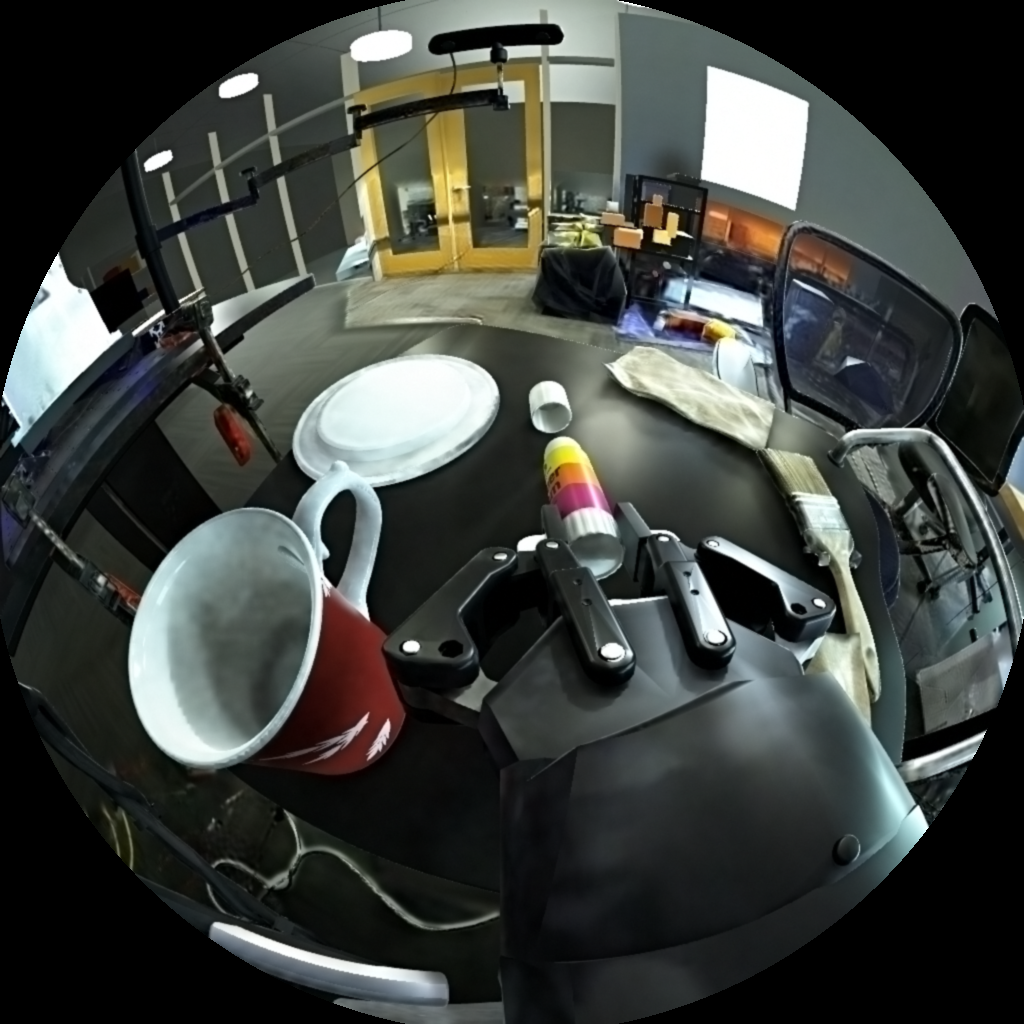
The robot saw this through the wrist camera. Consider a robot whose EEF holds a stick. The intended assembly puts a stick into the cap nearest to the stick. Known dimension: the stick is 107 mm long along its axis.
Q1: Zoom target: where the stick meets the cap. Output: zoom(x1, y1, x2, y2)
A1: zoom(360, 360, 640, 640)
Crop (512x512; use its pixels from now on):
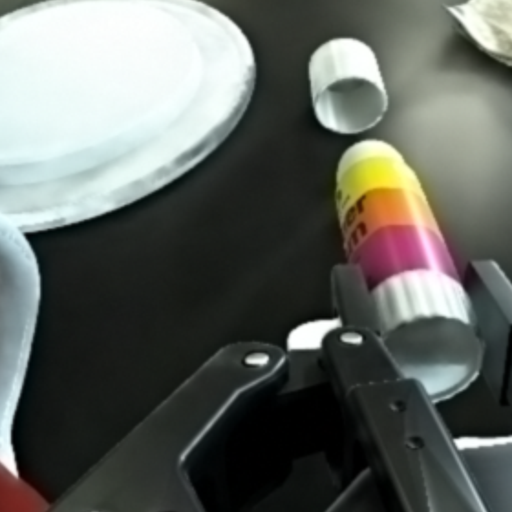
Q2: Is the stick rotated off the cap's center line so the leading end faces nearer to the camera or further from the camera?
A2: Further
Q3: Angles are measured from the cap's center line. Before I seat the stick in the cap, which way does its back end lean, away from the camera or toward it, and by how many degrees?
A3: Toward the camera, by 17 degrees.
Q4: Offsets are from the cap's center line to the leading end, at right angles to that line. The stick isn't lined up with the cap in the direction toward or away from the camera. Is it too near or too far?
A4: Too far
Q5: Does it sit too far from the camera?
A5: Yes.
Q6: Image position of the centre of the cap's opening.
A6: (350, 105)
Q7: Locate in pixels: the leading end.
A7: (369, 168)
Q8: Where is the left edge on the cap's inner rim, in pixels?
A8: (317, 112)
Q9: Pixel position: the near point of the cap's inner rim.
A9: (344, 78)
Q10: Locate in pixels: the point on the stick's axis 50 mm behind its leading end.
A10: (391, 238)
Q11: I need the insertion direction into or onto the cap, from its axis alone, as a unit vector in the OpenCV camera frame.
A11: [-0.04, -0.78, 0.62]
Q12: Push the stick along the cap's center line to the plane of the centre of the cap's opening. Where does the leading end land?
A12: (357, 110)
